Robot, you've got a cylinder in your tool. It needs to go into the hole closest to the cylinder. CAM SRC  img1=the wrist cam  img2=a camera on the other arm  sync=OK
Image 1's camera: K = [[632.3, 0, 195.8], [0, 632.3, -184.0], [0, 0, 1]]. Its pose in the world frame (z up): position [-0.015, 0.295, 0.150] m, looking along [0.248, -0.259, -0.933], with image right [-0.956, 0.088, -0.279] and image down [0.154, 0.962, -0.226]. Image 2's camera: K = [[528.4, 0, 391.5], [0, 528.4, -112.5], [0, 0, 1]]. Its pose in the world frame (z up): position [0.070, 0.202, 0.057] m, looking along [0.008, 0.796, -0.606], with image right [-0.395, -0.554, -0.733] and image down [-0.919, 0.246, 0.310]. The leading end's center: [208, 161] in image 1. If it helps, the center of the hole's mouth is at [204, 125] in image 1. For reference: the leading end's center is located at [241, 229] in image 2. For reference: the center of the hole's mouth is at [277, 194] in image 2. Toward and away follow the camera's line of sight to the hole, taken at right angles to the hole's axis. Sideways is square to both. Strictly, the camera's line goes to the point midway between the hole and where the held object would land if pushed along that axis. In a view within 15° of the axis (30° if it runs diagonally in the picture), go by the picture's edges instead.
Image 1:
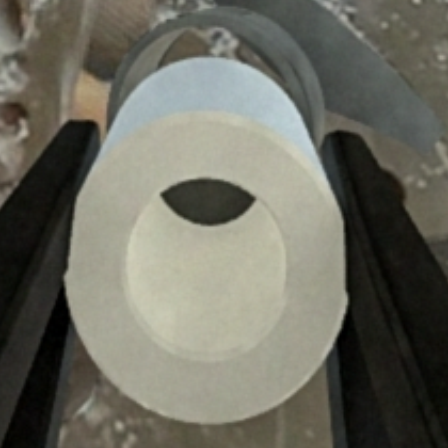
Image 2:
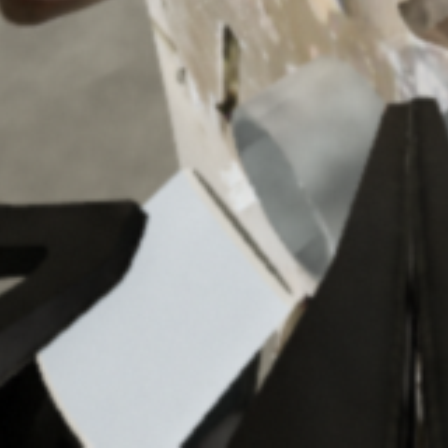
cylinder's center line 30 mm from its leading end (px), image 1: [206, 256]
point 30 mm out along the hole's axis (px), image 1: [146, 175]
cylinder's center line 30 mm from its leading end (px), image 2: [104, 375]
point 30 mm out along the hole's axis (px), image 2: [129, 307]
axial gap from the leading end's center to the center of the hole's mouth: 8 mm
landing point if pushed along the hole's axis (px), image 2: [275, 202]
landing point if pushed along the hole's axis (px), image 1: [220, 148]

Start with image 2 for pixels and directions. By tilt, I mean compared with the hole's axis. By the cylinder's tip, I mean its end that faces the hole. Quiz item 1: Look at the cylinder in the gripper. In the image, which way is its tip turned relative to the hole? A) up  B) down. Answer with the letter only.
A

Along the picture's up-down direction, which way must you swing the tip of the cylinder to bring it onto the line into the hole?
Downward

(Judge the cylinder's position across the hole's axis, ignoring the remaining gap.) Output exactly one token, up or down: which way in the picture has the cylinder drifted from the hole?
down

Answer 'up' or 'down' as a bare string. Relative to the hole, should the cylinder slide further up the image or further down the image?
up

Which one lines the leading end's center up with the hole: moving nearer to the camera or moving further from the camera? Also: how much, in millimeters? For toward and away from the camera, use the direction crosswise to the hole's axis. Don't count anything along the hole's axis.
nearer, 5 mm

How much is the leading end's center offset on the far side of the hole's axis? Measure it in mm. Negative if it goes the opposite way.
+5

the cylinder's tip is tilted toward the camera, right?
yes

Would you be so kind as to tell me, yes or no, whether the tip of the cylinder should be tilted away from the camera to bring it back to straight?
Yes

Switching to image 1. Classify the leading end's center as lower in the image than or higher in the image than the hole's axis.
lower

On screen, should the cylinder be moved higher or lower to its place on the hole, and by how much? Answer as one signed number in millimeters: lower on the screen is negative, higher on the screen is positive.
+4 mm

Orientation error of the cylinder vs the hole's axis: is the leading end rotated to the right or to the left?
left

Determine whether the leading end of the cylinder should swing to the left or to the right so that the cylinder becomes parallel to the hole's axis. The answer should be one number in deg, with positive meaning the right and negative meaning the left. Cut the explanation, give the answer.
+14.3
